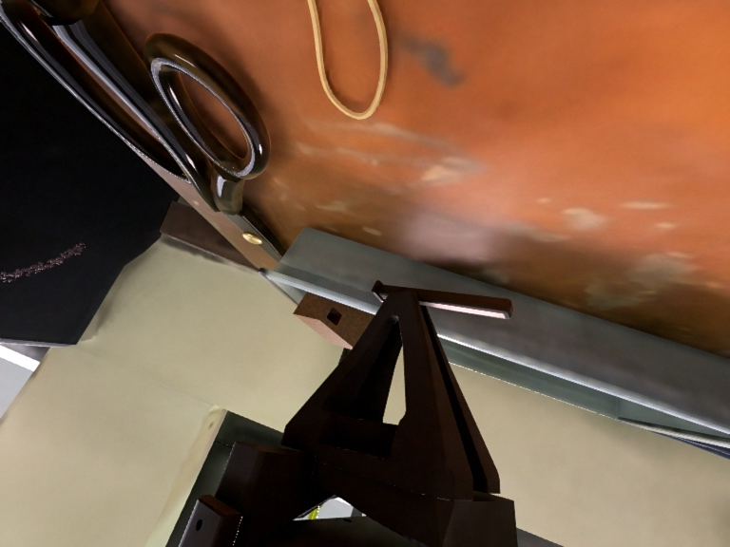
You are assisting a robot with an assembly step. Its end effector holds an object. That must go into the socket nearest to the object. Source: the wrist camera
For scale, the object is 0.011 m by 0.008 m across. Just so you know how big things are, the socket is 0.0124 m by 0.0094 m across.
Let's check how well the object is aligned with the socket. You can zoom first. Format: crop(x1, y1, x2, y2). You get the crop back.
crop(250, 180, 460, 390)
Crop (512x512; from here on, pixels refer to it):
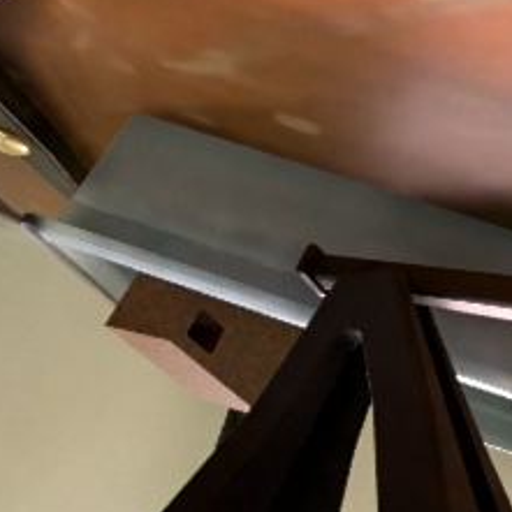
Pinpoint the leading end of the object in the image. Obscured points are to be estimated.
(312, 269)
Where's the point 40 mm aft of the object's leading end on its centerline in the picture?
(471, 291)
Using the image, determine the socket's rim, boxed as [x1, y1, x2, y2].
[186, 307, 225, 355]
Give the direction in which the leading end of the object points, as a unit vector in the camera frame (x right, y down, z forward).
[-0.70, -0.06, 0.71]
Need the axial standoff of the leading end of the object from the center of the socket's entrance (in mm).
56 mm
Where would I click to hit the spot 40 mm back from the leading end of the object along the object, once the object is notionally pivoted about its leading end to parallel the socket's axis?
(475, 284)
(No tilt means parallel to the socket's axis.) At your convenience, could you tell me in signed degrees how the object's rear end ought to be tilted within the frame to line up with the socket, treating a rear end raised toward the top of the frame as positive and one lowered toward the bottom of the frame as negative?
+2°
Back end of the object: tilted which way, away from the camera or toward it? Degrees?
Toward the camera, 2°
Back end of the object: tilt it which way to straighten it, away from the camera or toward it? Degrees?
Away from the camera, 2°
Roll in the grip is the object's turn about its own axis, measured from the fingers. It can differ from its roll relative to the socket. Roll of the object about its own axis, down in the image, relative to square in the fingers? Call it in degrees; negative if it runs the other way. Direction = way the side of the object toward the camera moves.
-6
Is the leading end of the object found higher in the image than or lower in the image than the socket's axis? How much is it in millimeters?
Higher, 20 mm
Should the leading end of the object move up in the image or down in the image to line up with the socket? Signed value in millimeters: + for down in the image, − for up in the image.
20
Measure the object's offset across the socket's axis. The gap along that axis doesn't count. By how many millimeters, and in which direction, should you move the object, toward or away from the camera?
20 mm away from the camera
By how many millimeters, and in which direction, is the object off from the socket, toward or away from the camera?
20 mm toward the camera
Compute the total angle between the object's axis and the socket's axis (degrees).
3°
